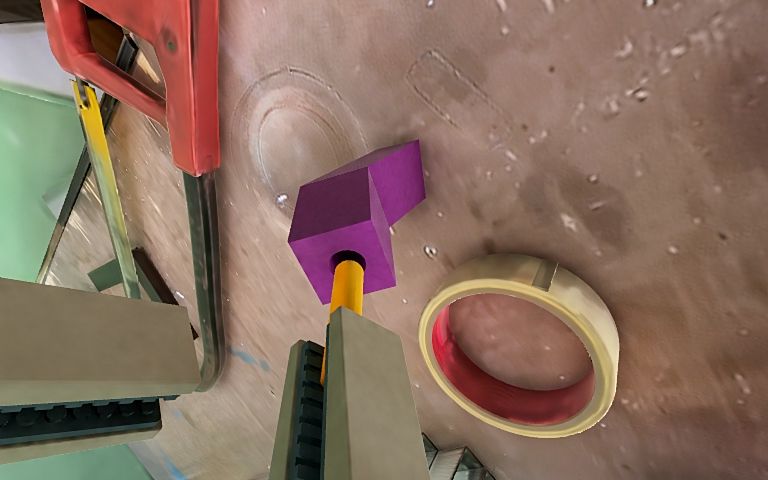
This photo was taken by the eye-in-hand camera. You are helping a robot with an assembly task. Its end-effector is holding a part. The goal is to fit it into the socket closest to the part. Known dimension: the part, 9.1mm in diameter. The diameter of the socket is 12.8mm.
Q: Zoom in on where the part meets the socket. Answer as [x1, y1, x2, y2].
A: [300, 230, 410, 340]
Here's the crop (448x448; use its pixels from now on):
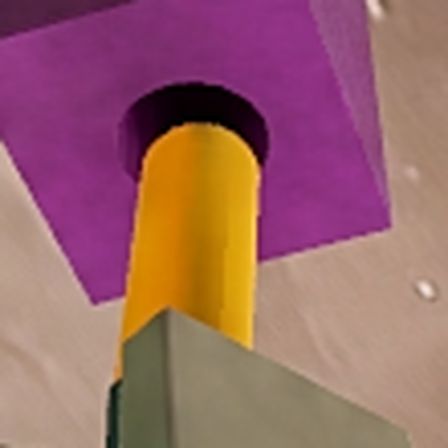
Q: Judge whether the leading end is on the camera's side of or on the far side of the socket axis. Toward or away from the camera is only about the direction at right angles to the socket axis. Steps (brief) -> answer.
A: Leading end at (202, 150), socket at (192, 143)
Gap along the axis ≈ 4.9 mm
Pushed straight in, it lands at (203, 112)
Its miss has a component of 31.6 px towards the camera
Scale that way ≈ 9.36 px/mm
Offset = 31.6 / 9.36 = 3.4 mm
So: camera's side
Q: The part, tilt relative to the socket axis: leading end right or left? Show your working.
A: Leading end at (202, 150)
10 mm back along its center line: (195, 235)
If it were straight, that would be at (200, 236)
The difference has a component of 5.9 px left
At about 13.42 px/mm, that's 5.9 / 13.42 = 0.4 mm
Its rear end leans asin(0.4 / 10) = 2° that way, so its leading end points right
So: right
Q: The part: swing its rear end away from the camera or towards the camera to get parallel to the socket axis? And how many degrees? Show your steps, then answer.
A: If it were straight, the part would be seen about 40° from end-on
It's seen about 39° from end-on
Its rear end leans 40 - 39 = 1° towards the camera, so its leading end points away from the camera
So: 1° away
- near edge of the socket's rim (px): (193, 82)
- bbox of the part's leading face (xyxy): [152, 111, 251, 188]
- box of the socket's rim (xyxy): [114, 82, 269, 201]
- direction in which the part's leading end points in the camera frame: [-0.02, -0.58, 0.81]
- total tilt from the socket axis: 3°
